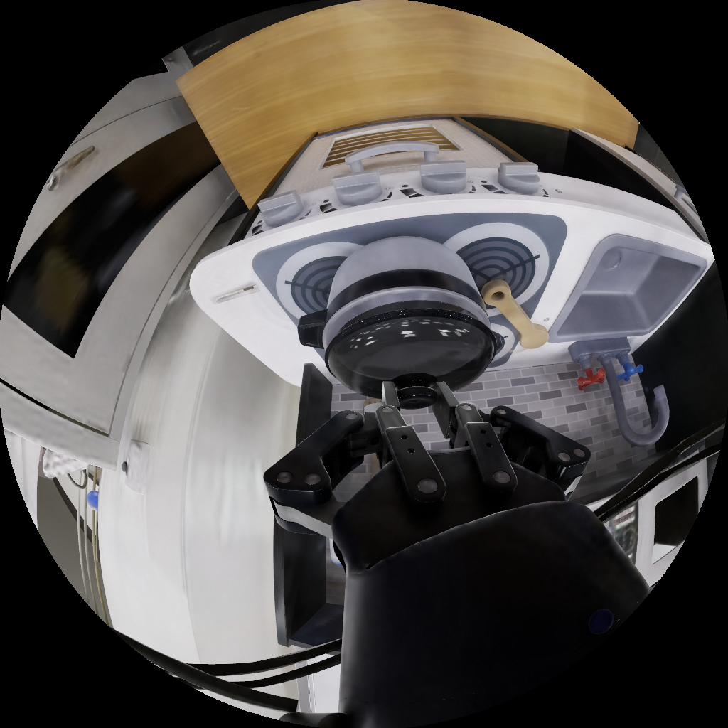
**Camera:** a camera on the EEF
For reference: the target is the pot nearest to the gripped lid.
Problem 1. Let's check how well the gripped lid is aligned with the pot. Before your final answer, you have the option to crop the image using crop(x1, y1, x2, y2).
crop(290, 180, 620, 510)
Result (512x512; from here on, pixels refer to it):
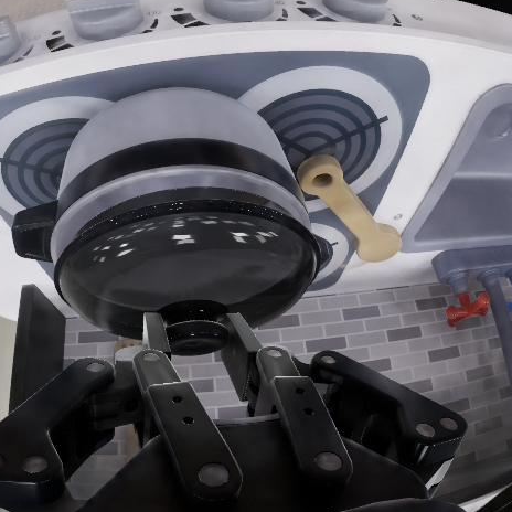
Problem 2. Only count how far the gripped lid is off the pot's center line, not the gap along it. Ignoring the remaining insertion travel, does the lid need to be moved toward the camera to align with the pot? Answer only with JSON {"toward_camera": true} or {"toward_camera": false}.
{"toward_camera": false}
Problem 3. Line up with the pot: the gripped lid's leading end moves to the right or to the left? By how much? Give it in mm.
left, 1.9 mm
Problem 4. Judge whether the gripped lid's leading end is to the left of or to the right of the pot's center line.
right
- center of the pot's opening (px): (182, 260)
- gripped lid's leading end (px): (187, 265)
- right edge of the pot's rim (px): (303, 250)
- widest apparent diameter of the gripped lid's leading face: 238 px
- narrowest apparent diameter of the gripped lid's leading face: 124 px
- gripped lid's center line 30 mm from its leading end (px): (192, 326)
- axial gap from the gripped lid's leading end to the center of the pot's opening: 5.0 mm
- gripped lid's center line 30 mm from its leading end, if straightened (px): (191, 326)
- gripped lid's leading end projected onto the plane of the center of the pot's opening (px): (186, 256)
